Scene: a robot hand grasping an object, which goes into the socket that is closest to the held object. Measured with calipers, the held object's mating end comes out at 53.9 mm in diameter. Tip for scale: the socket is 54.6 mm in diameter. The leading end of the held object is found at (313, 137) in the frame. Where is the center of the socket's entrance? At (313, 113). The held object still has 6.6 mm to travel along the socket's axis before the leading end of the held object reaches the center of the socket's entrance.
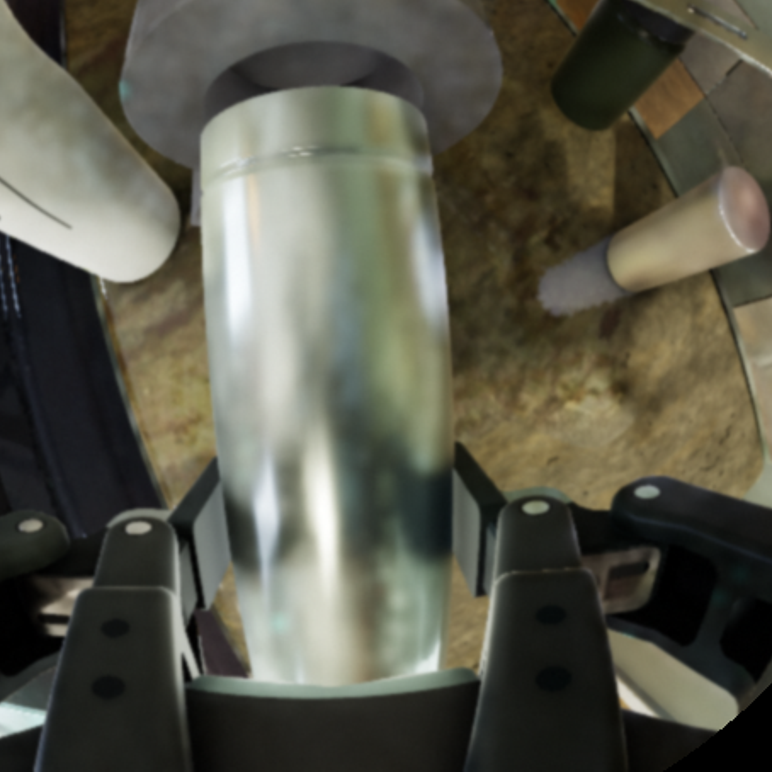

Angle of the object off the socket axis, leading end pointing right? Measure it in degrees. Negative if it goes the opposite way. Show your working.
Leading end at (313, 137)
50 mm back along its center line: (329, 349)
If it were straight, that would be at (327, 351)
The difference has a component of 1.6 px right
At about 4.61 px/mm, that's 1.6 / 4.61 = 0.3 mm
Its tail end leans asin(0.3 / 50) = 0° that way
Answer: 0

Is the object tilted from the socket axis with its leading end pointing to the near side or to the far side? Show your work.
If it were straight, the object would be seen about 61° from end-on
It's seen about 69° from end-on
Its tail end leans 69 - 61 = 8° to the far side, so its leading end points to the near side
Answer: Near side
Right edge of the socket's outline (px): (421, 108)
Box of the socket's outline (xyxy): [202, 41, 422, 162]
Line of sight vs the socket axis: 58°
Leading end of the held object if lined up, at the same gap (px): (315, 136)
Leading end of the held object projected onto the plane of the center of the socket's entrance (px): (312, 114)
